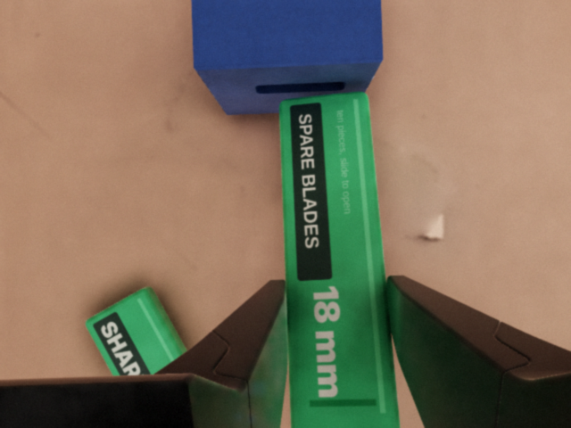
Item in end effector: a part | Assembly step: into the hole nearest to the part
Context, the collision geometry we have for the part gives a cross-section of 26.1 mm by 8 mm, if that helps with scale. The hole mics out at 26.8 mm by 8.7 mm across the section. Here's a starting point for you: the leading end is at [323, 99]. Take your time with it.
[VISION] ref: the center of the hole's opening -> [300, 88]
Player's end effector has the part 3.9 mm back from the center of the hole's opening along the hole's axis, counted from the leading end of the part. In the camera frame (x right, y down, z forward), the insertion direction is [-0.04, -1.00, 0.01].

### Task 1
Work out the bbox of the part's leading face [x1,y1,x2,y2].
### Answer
[279, 88, 366, 108]
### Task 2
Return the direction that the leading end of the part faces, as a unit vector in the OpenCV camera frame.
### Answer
[-0.04, -0.96, 0.26]
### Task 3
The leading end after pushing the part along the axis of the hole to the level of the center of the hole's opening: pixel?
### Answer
[322, 86]
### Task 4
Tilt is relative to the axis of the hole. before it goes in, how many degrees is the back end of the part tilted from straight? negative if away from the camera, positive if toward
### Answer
+14.7°
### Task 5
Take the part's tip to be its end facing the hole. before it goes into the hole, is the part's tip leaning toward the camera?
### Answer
no
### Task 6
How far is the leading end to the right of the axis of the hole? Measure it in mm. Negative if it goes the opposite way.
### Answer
6.6
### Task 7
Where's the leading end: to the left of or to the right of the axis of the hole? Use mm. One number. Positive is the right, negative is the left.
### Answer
6.6
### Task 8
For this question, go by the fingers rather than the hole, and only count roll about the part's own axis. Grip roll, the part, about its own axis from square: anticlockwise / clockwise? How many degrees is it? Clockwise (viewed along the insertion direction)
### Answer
6.4° anticlockwise
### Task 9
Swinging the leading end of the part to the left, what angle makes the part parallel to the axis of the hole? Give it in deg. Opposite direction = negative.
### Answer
-1.2
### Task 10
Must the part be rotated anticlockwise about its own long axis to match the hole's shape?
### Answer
No
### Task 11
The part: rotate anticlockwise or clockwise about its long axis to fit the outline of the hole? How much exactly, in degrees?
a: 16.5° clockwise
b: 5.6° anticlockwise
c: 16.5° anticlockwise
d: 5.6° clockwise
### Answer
d
